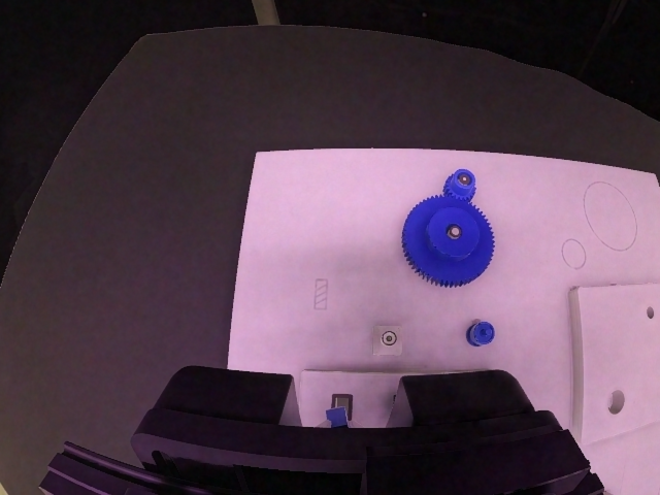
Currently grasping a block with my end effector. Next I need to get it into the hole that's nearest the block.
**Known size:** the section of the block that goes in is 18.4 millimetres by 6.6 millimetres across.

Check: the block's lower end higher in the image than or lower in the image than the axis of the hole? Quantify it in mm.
2.6 mm lower
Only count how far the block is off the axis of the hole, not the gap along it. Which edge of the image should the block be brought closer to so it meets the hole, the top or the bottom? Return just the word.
top
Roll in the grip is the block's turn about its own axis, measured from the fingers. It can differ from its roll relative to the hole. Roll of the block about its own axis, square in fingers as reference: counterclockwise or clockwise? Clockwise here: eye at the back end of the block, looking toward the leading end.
counterclockwise
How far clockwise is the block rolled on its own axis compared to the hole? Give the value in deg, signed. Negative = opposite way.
-14
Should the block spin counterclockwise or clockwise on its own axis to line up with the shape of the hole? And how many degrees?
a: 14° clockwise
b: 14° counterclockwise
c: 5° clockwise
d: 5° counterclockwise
a
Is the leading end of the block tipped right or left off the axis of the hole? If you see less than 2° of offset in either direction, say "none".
left
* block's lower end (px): [339, 423]
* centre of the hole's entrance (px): [341, 414]
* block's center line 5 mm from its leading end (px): [339, 425]
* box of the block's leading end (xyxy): [329, 406, 349, 440]
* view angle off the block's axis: 13°
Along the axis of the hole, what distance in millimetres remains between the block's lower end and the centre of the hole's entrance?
Can't tell exactly from nearly end-on: about 6 to 27 mm. A side view would settle it.
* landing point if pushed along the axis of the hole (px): [341, 418]
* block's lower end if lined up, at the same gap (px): [339, 419]
